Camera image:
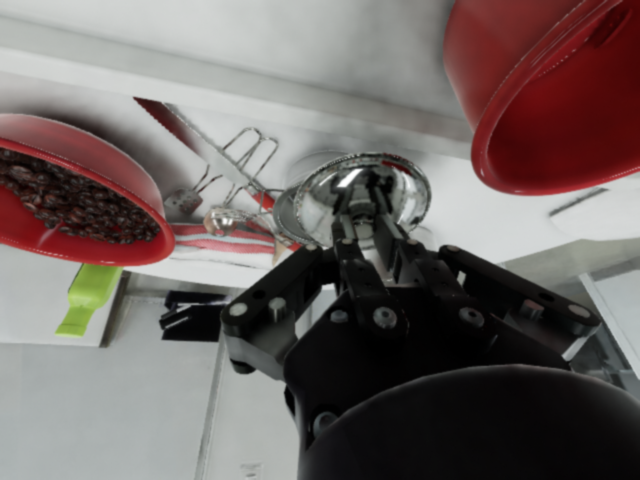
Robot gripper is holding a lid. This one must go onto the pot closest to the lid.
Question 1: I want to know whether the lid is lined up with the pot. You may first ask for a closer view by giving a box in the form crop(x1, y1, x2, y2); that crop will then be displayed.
crop(150, 0, 530, 380)
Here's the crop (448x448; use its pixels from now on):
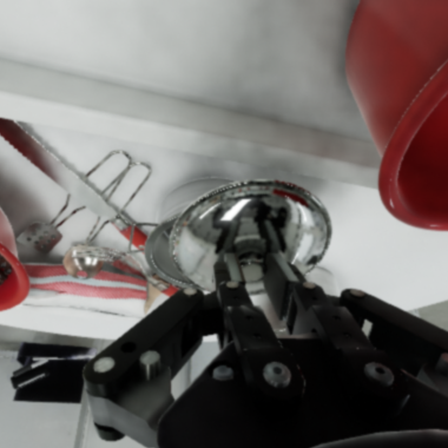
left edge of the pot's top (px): (146, 263)

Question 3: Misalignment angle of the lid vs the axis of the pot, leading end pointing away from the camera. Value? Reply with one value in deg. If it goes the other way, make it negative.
7.2

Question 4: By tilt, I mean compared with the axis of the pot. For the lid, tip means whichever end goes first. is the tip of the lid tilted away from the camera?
yes
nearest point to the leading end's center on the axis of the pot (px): (213, 278)
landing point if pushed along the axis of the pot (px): (245, 226)
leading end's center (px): (248, 248)
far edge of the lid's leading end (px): (247, 293)
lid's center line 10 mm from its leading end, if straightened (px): (249, 261)
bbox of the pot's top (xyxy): [143, 209, 281, 291]
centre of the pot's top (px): (212, 258)
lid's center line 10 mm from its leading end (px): (249, 260)
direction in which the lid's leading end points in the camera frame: [0.00, -0.79, 0.62]

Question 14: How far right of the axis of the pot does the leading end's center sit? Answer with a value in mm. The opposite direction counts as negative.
24

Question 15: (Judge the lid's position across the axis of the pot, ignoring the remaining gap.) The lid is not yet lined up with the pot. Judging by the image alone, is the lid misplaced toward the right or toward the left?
Toward the right
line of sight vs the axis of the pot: 54.5°

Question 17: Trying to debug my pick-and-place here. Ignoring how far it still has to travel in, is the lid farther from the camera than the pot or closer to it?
Closer

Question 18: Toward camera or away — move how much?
33 mm away from the camera.
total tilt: 7.2°
